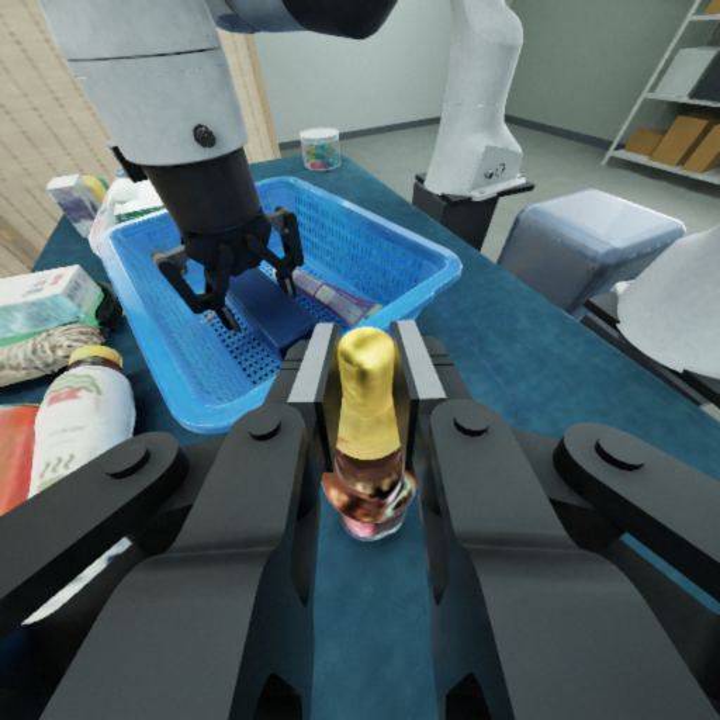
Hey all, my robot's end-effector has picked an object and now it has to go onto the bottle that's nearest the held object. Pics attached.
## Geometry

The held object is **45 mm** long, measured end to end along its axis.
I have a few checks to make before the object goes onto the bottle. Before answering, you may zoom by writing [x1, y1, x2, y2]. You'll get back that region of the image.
[270, 290, 490, 510]
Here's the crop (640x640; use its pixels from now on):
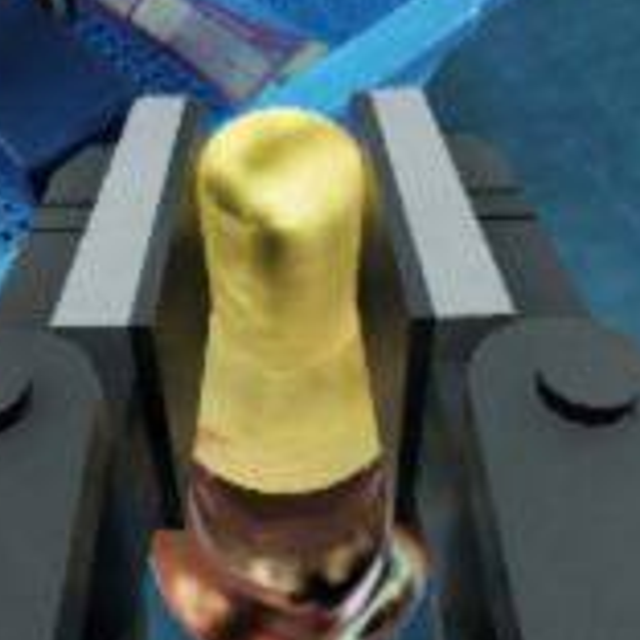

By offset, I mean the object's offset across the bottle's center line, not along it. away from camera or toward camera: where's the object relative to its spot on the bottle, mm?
away from camera, 4.9 mm

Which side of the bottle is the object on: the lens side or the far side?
the far side

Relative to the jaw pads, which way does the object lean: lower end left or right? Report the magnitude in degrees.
1° left
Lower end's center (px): (284, 368)
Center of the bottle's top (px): (286, 434)
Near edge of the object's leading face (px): (288, 496)
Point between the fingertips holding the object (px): (280, 205)
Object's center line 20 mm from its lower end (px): (283, 297)
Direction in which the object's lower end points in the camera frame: [0.03, 0.60, 0.80]
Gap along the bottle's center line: 1.24 cm
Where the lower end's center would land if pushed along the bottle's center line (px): (285, 403)
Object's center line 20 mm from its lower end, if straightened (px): (281, 297)
